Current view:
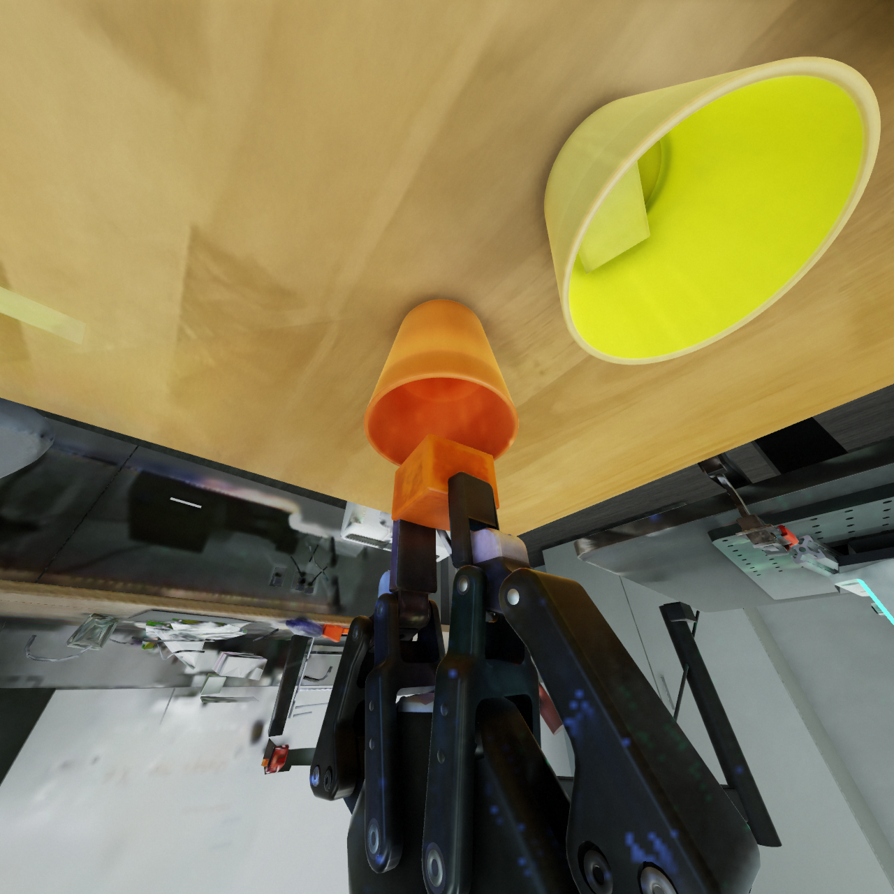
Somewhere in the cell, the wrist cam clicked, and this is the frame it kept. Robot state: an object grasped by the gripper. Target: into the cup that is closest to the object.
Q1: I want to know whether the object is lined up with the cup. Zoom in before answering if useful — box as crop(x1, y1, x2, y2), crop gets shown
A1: crop(270, 260, 570, 560)
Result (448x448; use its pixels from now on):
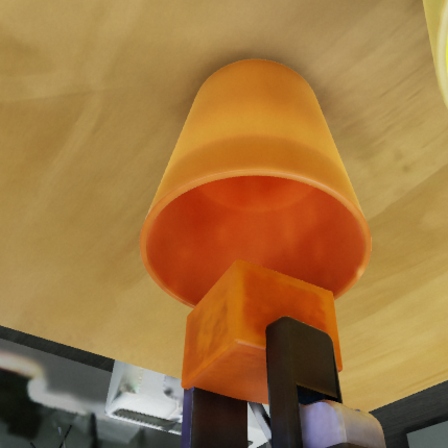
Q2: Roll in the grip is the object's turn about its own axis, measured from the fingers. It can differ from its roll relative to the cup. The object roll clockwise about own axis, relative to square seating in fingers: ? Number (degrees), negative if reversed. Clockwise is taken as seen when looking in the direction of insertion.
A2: -10
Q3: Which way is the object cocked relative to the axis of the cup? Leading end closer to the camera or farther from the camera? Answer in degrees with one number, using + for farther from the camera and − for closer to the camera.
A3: -1
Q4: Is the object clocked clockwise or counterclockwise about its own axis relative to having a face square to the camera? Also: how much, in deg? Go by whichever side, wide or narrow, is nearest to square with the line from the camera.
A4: Clockwise, 33°
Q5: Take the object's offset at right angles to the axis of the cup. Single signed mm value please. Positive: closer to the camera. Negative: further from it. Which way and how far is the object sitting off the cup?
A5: -8.4
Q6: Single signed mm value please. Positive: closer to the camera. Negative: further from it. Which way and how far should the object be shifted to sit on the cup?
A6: 8.4
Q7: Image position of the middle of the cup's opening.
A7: [255, 259]
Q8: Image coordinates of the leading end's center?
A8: [257, 303]
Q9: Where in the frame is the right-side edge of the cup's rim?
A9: [362, 258]
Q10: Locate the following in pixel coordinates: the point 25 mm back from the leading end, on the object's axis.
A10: [260, 371]
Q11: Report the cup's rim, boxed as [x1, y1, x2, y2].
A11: [146, 176, 363, 317]
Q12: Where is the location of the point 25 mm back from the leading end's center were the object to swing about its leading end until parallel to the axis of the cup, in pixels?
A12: [258, 371]
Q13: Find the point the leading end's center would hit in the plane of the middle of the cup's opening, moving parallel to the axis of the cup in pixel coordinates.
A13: [257, 274]
